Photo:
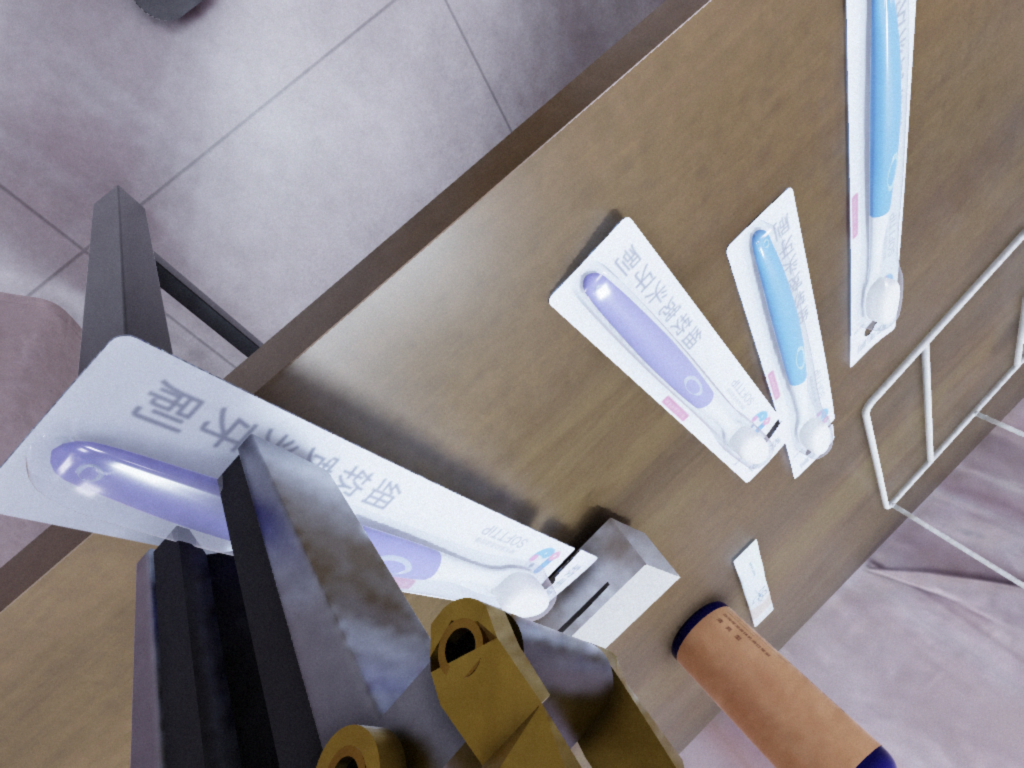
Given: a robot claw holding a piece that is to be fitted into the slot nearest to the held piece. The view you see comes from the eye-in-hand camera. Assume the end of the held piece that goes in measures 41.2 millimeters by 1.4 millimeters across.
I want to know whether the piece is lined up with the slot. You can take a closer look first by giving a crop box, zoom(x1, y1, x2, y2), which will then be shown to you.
zoom(220, 290, 680, 750)
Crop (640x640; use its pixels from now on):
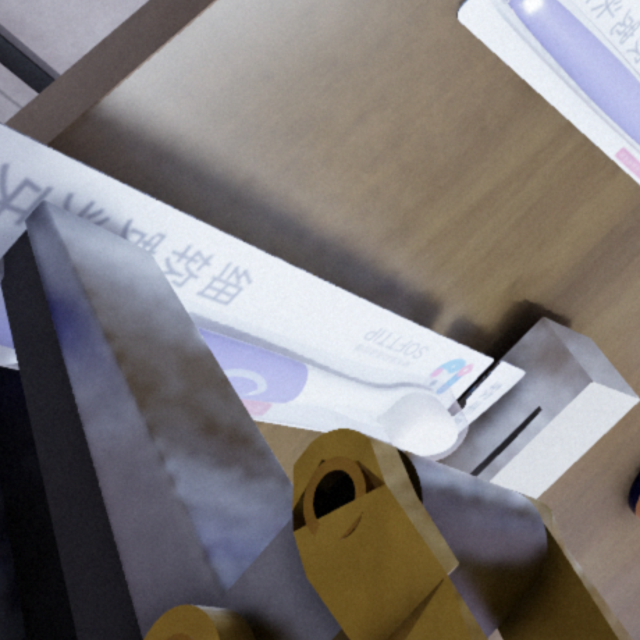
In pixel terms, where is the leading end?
(483, 410)
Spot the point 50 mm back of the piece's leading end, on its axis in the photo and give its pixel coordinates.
(414, 388)
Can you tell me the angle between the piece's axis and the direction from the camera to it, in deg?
25°
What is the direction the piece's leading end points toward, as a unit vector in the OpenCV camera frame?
[0.48, 0.40, 0.78]
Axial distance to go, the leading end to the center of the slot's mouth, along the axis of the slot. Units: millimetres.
3.4 mm
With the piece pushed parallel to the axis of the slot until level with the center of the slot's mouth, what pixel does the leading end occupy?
(488, 412)
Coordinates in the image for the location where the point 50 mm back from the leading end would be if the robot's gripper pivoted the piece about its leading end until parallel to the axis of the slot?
(392, 386)
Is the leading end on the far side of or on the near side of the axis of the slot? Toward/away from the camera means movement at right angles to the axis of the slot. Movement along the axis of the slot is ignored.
Far side
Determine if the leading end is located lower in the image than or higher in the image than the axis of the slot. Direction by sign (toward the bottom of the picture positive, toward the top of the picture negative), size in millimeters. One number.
-11.3
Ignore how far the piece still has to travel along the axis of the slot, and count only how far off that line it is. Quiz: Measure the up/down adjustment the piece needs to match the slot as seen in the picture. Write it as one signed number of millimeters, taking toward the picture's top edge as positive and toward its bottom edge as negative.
-11.3 mm
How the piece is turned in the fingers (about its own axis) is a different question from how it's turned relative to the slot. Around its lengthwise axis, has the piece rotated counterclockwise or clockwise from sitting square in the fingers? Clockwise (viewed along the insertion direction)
Clockwise
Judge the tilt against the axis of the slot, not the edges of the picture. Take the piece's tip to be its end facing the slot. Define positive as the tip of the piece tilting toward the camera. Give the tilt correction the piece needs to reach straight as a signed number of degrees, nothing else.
9
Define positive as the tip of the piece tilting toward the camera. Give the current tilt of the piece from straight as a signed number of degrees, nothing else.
-9
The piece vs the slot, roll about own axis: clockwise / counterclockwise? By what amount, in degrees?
Clockwise, 1°
